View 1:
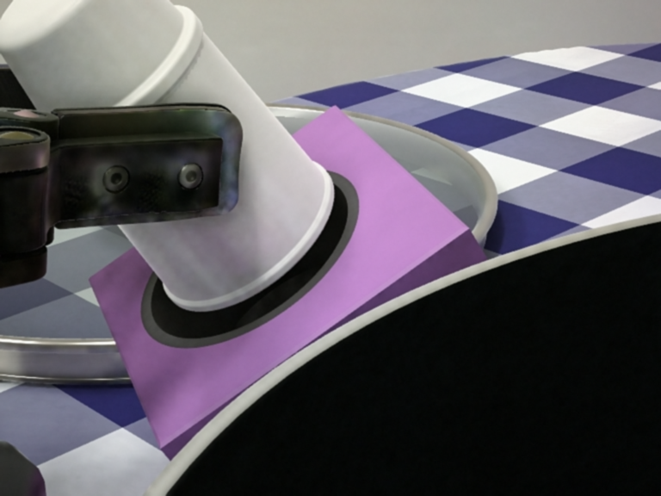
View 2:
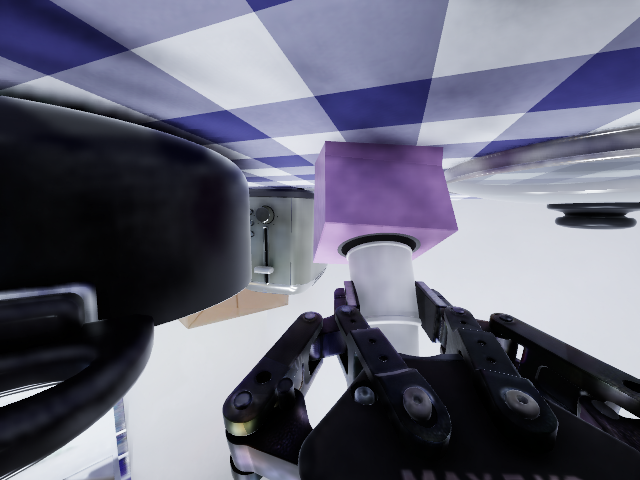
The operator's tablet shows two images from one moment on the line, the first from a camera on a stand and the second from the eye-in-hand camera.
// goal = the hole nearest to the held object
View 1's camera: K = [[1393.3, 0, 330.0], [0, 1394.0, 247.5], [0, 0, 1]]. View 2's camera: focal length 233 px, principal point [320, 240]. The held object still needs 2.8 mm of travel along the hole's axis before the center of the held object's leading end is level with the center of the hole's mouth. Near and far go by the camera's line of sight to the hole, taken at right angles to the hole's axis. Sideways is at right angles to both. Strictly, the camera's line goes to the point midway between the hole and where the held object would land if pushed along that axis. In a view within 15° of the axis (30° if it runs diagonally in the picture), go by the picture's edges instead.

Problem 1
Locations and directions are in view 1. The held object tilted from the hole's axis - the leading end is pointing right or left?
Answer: right
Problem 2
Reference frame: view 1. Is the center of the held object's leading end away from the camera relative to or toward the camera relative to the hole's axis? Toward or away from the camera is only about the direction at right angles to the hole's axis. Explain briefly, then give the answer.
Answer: View 1: leading end at [249, 236], hole at [247, 254]
View 2: leading end at [378, 254], hole at [377, 249]
Let g be the gap along the axis, d the offset away from view 1's camera, and s the offset to the right in view 1
s ≈ 2.7 mm
In view 1 it looks 3.1 mm out along the axis: 0.88 g + 0.48 d = 3.1
In view 2 it looks 0.2 mm across the axis (right is positive): 0.93 d - 0.36 s = 0.2
Solving: g = 2.8 mm, d = 1.3 mm
So: away
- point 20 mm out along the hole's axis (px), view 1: [199, 187]
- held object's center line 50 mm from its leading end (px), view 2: [386, 327]
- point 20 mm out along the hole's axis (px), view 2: [380, 276]
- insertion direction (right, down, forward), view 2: [0.01, -0.92, 0.40]
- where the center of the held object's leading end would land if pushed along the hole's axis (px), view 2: [378, 250]
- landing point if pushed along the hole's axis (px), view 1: [255, 245]
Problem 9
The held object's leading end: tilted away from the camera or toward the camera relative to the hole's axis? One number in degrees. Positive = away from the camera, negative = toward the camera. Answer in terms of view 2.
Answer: 3
